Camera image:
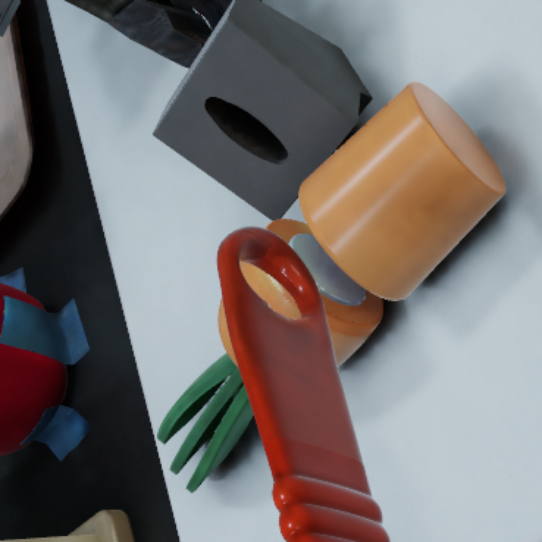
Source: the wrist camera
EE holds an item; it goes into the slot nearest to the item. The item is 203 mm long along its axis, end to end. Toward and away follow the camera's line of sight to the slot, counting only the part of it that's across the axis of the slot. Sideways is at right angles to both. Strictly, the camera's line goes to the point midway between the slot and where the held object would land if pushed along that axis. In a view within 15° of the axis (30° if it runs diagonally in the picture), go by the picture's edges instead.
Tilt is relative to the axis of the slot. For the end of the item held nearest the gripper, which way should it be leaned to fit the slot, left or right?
left
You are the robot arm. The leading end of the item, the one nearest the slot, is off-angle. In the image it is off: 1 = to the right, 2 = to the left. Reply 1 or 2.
2
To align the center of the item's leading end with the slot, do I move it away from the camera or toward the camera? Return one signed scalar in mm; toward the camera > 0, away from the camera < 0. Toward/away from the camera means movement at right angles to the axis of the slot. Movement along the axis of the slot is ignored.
-11.8
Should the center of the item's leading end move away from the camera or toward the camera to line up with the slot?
Away
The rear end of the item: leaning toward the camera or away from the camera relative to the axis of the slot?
Away
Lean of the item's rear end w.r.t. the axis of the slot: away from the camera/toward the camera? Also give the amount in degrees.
Away, 5°
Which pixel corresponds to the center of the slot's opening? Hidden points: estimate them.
[247, 131]
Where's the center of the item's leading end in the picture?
[255, 238]
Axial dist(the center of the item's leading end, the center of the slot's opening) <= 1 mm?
No
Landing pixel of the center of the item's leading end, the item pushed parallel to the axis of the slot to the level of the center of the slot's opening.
[289, 100]
